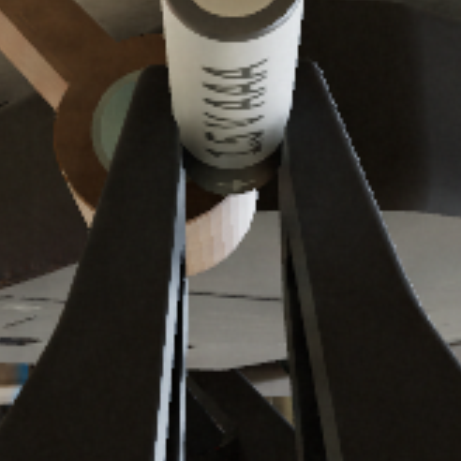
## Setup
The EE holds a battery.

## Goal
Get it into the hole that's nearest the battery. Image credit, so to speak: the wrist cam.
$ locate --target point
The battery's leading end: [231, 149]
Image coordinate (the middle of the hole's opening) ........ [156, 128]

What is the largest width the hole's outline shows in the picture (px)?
112 px
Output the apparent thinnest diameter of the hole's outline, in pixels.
106 px
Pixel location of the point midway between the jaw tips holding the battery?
[229, 95]
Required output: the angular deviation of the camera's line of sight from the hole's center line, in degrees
15 degrees
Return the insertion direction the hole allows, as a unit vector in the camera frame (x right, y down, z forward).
[-0.08, 0.32, 0.94]
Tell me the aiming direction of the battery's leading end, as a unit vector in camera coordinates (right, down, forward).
[-0.09, 0.37, 0.93]
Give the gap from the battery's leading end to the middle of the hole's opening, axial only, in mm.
13.9 mm
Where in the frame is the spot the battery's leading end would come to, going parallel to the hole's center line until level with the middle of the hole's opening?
[232, 181]
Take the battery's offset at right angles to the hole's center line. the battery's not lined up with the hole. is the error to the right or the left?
to the right
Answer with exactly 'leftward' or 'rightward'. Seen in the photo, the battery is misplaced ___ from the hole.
rightward
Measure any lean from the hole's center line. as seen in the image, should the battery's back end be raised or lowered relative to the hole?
it should be lowered.
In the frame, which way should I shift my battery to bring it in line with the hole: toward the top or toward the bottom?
top
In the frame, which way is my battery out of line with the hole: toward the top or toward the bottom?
bottom
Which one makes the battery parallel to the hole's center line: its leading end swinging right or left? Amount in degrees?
right, 1 degree
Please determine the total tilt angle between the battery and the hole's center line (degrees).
3 degrees
